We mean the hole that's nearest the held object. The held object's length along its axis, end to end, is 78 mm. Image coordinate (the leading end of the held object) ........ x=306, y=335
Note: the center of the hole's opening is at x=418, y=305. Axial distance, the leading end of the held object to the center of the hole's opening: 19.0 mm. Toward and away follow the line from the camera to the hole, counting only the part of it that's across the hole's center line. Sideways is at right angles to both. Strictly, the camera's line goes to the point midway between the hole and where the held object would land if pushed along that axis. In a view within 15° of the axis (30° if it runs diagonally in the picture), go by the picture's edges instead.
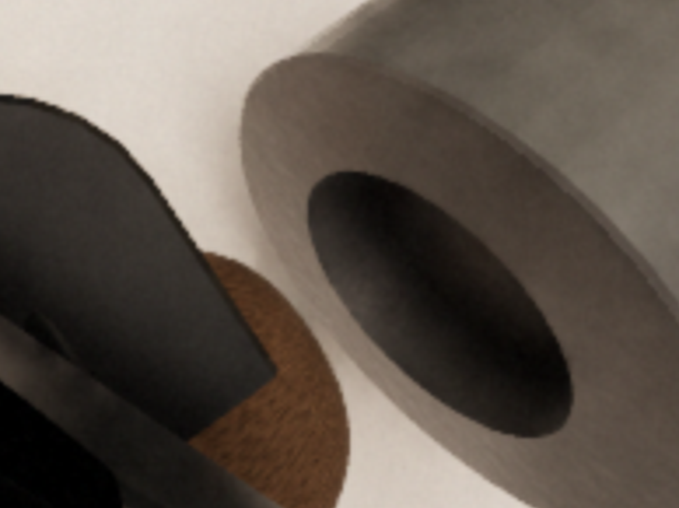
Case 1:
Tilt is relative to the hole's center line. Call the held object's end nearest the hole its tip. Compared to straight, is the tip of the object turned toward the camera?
Yes
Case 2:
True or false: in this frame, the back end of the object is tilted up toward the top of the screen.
True
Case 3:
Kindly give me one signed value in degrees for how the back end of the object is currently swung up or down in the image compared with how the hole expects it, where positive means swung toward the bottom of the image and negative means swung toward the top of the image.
-7°
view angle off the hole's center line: 65 degrees
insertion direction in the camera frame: [0.78, -0.56, 0.28]
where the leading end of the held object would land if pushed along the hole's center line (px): x=391, y=263
